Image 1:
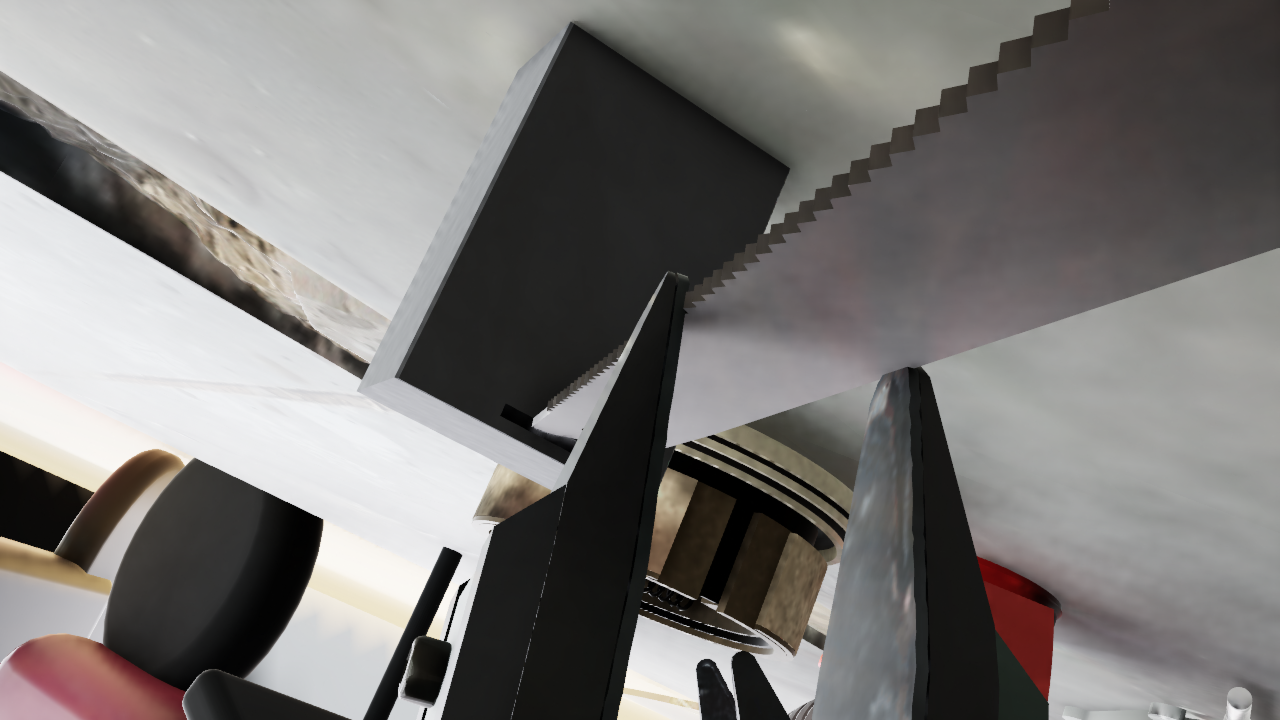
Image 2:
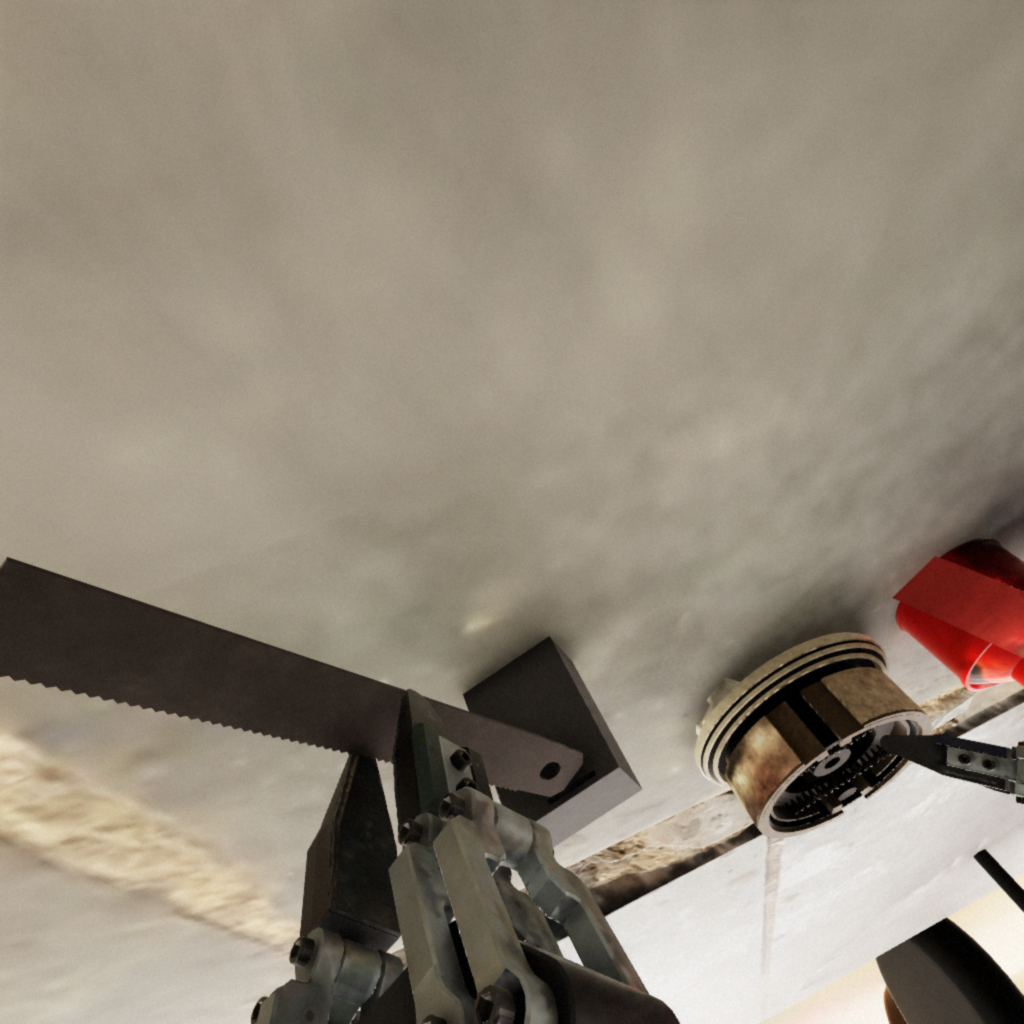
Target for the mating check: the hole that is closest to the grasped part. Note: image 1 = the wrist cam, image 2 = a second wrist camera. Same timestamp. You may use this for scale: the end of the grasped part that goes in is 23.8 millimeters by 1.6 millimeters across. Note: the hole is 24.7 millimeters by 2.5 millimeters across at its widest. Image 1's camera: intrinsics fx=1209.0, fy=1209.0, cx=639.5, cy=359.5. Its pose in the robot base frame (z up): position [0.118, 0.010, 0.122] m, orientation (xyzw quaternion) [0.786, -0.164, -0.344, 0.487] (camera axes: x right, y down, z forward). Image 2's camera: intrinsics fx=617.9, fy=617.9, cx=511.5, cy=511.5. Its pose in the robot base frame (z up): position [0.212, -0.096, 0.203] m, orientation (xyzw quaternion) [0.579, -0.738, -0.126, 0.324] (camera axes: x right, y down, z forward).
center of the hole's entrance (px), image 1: [559, 439]
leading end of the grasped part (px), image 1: [589, 437]
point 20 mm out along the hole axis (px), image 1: [603, 434]
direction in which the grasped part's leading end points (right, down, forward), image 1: [-0.23, 0.15, 0.96]
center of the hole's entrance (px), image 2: [571, 787]
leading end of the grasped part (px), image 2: [571, 775]
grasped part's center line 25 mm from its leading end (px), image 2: [538, 766]
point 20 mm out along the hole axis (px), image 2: [551, 772]
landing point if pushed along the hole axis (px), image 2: [576, 779]
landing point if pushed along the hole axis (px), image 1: [579, 438]

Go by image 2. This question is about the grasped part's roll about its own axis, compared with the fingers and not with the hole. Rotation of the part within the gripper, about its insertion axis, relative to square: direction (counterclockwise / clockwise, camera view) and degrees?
counterclockwise, 7°

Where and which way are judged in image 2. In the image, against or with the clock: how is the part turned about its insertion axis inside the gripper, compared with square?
against the clock

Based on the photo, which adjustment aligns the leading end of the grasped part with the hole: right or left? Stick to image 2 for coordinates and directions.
left

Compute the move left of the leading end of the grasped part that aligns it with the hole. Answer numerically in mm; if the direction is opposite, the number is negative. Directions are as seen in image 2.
2.6

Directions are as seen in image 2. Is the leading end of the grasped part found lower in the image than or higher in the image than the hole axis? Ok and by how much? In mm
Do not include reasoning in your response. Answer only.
3.2 mm higher

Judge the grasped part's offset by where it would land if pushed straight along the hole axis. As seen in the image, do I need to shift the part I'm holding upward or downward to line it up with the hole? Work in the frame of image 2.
downward

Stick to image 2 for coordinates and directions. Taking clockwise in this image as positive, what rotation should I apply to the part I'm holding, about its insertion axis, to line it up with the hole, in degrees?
+14°

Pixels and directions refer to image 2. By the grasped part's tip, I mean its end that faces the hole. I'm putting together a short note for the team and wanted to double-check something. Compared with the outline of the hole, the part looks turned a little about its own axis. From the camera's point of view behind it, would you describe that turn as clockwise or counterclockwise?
Counterclockwise

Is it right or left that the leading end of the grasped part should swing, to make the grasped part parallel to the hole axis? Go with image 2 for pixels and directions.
left

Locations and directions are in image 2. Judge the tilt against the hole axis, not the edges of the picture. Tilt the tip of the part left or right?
Left

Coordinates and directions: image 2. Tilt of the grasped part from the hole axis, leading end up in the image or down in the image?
up

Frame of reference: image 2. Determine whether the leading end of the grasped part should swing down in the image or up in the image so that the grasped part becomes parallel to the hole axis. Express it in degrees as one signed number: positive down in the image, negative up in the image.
8
